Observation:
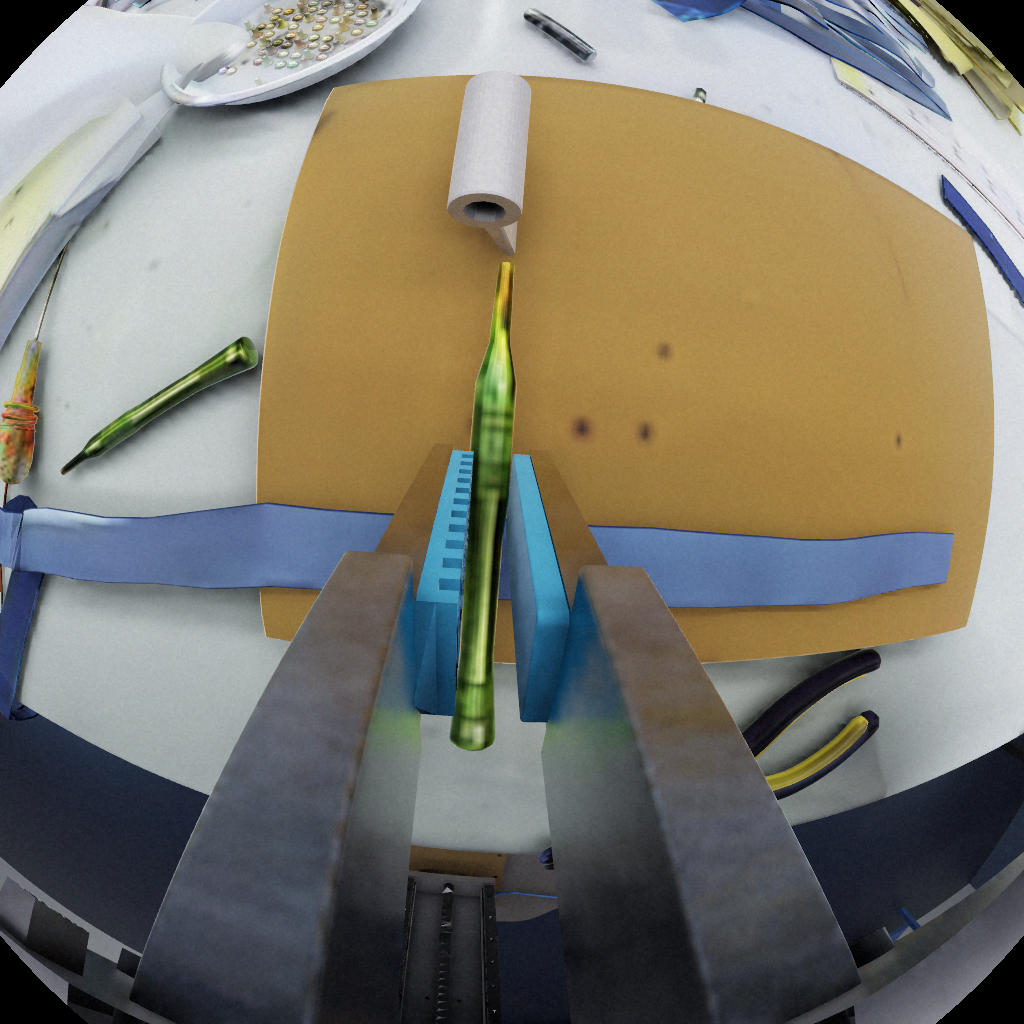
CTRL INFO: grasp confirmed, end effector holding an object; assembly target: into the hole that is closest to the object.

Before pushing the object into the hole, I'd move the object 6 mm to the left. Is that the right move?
Yes. It's already straight, so go ahead.
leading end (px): (506, 265)
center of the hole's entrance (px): (484, 211)
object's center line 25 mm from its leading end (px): (496, 383)
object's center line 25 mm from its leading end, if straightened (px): (497, 383)
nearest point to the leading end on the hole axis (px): (479, 264)
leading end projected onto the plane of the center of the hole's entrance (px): (511, 212)
